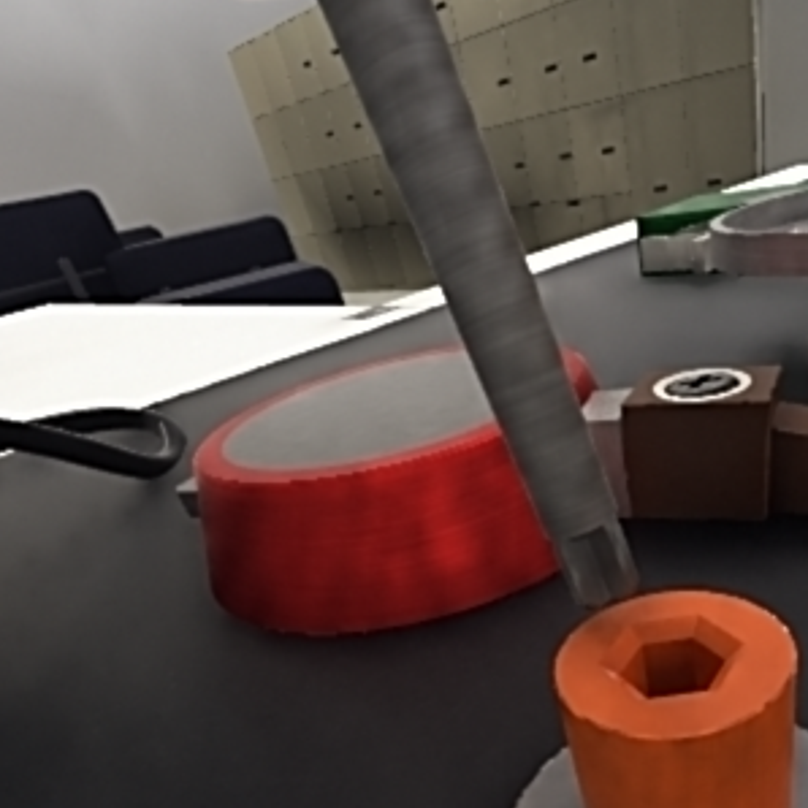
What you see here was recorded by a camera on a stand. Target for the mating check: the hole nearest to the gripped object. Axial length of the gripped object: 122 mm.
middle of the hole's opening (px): [670, 654]
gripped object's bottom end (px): [610, 594]
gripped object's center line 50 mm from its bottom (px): [422, 119]
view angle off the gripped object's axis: 66 degrees
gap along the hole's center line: 4 mm
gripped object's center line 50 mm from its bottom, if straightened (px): [525, 70]
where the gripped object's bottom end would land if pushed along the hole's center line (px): [614, 622]
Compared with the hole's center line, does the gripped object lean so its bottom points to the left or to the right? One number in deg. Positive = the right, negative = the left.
12
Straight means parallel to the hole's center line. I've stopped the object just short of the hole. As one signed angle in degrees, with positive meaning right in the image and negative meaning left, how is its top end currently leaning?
-12°
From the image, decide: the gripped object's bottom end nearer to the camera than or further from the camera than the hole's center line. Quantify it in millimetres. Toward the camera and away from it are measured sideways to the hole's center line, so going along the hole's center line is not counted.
further, 8 mm
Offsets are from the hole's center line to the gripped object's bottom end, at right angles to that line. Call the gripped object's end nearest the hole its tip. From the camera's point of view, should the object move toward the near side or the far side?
Toward the near side.
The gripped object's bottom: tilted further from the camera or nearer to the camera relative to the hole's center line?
nearer
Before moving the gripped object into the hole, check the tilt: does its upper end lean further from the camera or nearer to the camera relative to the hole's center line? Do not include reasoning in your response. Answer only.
further
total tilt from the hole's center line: 13 degrees
